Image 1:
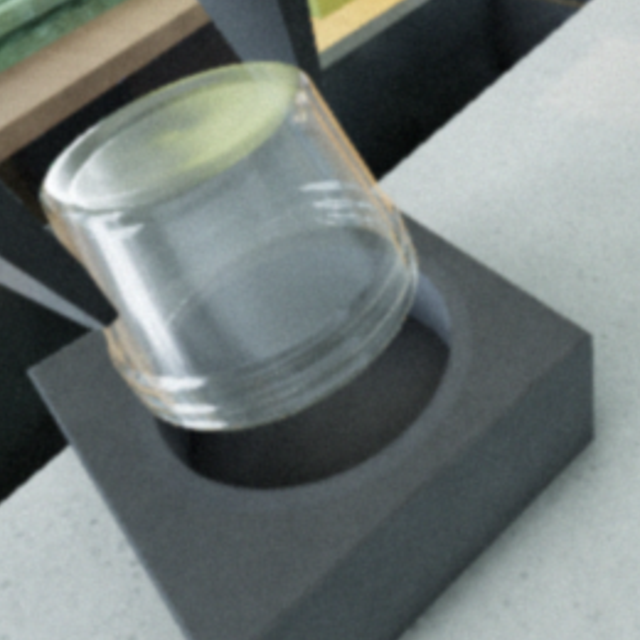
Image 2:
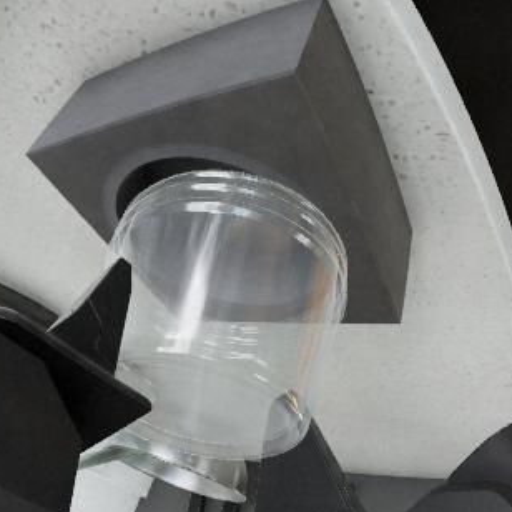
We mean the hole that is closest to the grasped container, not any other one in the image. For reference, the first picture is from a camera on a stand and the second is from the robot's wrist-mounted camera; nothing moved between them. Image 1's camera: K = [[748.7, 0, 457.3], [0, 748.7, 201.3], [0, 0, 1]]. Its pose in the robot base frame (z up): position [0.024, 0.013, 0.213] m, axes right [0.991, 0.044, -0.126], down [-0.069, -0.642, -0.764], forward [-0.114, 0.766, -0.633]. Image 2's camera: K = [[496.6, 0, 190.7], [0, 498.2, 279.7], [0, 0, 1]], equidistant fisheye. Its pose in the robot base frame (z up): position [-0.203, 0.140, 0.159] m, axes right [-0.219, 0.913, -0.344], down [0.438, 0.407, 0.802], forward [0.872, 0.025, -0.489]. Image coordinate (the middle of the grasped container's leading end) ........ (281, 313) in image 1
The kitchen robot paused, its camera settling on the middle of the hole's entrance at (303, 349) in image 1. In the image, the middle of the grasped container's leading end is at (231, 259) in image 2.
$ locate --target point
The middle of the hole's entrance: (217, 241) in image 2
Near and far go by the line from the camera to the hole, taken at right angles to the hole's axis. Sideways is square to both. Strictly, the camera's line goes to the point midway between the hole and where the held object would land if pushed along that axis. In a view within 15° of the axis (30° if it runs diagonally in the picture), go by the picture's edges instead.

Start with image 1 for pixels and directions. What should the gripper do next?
Tilt the grasped container's back end 6° right and 8° closer to the camera, pivoting on its leading end. Move the grasped container 1.8 mm right and 8.7 mm closer to the camera. Then slide it straight in.
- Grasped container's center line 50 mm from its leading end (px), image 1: (200, 171)
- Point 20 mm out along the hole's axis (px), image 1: (284, 302)
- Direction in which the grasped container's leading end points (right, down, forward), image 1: [0.28, 0.79, 0.54]
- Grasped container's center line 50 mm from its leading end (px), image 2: (201, 379)
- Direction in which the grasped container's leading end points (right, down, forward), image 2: [0.23, -0.75, 0.62]
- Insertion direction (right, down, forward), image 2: [0.34, -0.80, 0.49]
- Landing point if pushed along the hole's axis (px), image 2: (238, 241)
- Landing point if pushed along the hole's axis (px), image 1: (289, 332)

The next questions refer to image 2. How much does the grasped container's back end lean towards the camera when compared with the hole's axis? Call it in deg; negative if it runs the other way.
9

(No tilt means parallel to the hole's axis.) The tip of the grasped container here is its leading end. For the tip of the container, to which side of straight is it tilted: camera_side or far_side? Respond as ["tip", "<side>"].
["tip", "far_side"]
